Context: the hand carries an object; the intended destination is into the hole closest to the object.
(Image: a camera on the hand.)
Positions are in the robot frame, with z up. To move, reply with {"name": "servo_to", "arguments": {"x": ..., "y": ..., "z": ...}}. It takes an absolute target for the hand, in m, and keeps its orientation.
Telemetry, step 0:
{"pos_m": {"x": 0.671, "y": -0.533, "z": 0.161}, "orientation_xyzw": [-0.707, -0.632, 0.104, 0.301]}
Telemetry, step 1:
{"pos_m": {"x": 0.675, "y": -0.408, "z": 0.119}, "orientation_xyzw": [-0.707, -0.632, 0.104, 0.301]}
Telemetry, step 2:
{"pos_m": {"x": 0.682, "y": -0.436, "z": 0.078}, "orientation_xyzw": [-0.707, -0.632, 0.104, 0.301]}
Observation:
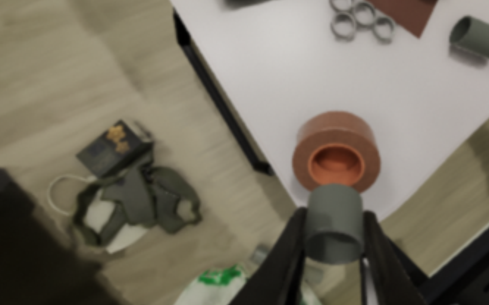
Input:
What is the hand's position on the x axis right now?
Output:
0.682 m
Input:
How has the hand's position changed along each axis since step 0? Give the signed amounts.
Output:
{"x": 0.011, "y": 0.097, "z": -0.083}
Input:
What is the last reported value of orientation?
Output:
[-0.707, -0.632, 0.104, 0.301]
